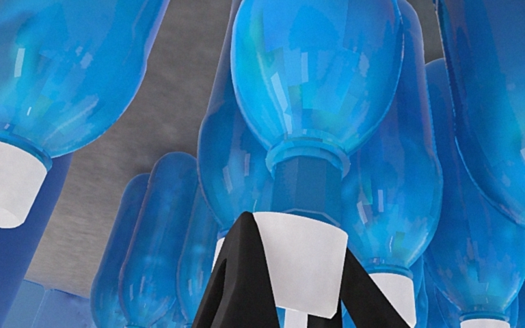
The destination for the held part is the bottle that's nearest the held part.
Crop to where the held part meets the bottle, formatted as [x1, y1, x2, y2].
[170, 68, 430, 328]
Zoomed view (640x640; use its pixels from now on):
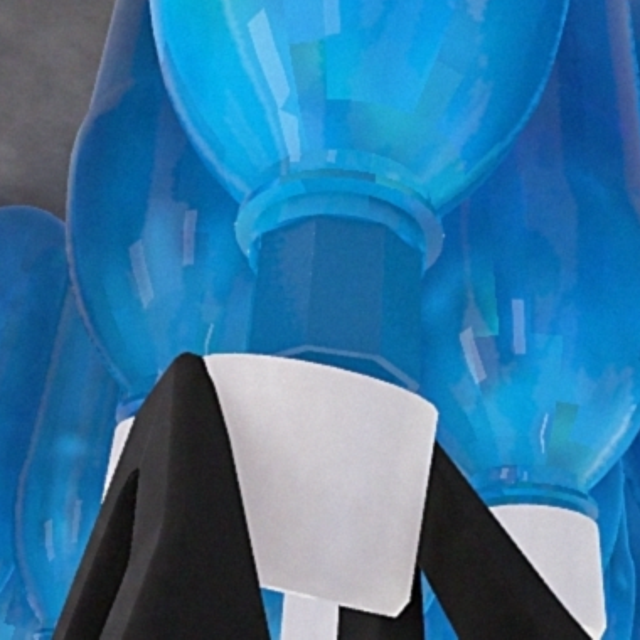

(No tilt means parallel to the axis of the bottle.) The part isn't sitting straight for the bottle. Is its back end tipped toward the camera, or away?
Away

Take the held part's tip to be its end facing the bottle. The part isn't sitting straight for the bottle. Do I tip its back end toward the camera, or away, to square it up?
Toward

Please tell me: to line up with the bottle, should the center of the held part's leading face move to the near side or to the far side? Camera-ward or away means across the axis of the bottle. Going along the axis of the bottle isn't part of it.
Far side

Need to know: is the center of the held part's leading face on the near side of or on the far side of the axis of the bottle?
Near side

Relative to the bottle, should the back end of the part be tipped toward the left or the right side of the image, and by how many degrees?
Toward the right side, 7 degrees

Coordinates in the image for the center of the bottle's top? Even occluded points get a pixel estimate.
[327, 387]

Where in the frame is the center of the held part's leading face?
[314, 390]

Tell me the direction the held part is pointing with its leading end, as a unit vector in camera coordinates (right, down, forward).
[0.22, -0.92, 0.32]

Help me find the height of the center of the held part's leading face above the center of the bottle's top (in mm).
6.7

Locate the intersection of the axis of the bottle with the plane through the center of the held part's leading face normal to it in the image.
[324, 433]

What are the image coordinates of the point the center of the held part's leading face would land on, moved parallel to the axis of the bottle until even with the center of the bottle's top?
[317, 343]
